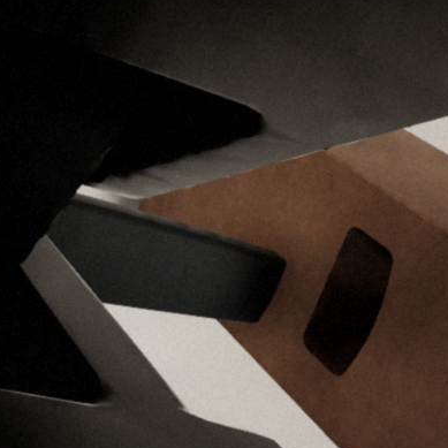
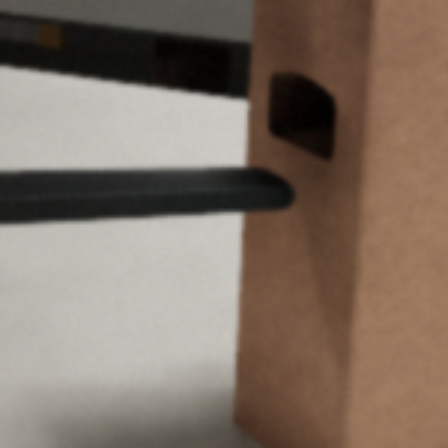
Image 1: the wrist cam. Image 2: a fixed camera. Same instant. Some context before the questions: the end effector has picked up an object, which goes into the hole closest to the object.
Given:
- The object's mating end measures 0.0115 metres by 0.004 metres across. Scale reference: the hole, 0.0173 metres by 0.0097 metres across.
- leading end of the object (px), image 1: (271, 289)
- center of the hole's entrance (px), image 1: (349, 303)
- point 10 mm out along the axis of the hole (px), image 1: (286, 294)
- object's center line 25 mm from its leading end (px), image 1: (117, 256)
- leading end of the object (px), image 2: (282, 186)
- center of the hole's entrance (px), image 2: (301, 111)
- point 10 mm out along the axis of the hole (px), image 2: (233, 116)
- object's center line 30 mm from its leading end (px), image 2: (58, 192)
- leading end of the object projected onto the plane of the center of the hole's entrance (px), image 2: (311, 183)
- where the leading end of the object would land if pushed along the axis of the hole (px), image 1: (296, 293)

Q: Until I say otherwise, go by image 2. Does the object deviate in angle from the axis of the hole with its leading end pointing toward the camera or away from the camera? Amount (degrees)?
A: toward, 3°

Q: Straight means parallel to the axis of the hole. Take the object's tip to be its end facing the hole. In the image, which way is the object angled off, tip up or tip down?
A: Tip down

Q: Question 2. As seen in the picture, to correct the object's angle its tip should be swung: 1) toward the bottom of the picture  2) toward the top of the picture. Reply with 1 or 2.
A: 2

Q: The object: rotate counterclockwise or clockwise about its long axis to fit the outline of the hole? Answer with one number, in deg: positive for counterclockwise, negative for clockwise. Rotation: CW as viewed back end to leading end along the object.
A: 1

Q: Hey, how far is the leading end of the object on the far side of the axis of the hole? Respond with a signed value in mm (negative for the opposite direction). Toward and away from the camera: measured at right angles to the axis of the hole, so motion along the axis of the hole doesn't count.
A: -1

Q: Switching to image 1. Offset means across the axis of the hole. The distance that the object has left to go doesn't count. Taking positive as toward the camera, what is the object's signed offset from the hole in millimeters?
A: -10 mm
